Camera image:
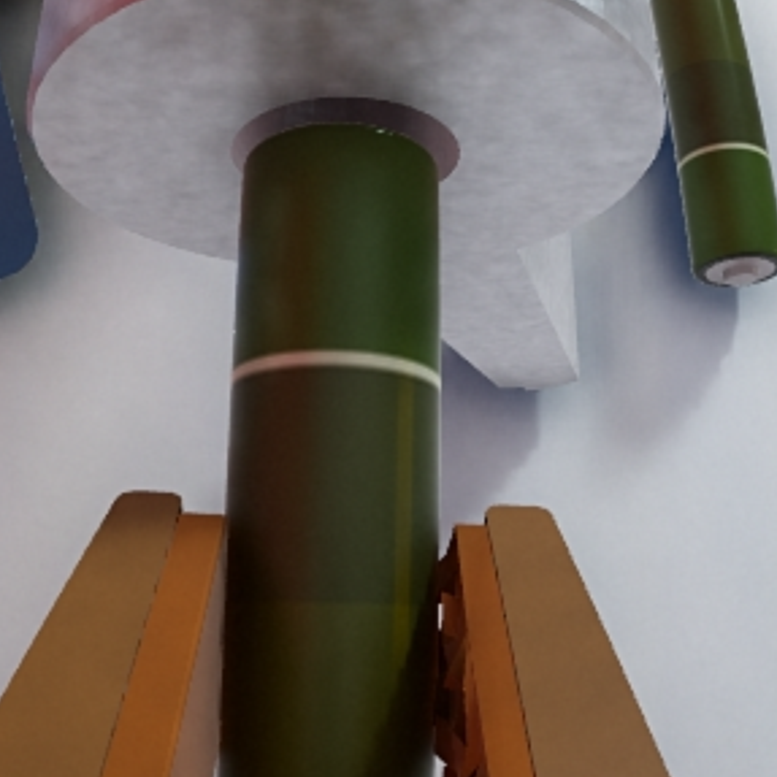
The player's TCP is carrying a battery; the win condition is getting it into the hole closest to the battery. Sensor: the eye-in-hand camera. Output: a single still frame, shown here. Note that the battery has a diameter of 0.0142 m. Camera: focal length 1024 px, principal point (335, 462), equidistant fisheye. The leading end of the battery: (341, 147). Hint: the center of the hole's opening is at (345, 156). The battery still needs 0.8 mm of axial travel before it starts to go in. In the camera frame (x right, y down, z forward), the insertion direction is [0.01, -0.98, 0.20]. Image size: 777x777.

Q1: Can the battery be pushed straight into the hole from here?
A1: No. Move the battery 2.8 mm away from the camera. Then slide it straight in.
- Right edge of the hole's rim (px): (459, 158)
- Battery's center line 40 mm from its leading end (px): (327, 713)
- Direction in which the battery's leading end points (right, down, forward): [0.02, -0.98, 0.18]
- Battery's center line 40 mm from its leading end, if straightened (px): (336, 714)
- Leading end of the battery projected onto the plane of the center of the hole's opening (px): (341, 138)
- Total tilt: 1 degree
